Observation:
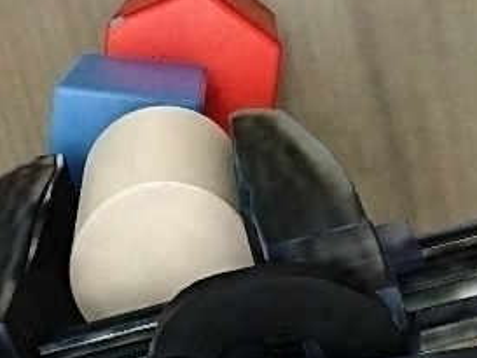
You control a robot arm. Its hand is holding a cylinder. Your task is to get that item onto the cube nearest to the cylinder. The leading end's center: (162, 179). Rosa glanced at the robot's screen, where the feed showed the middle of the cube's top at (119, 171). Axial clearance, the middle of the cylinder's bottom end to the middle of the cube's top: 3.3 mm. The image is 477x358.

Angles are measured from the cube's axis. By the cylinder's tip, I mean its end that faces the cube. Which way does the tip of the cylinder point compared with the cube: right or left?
Left
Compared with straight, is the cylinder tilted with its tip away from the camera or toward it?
It's tilted with its tip toward the camera.
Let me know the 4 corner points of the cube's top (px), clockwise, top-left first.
(51, 82), (203, 101), (184, 256), (38, 238)
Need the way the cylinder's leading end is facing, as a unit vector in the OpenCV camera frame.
[-0.06, -0.31, 0.95]
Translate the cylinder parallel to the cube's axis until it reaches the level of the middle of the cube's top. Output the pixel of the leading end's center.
(163, 173)
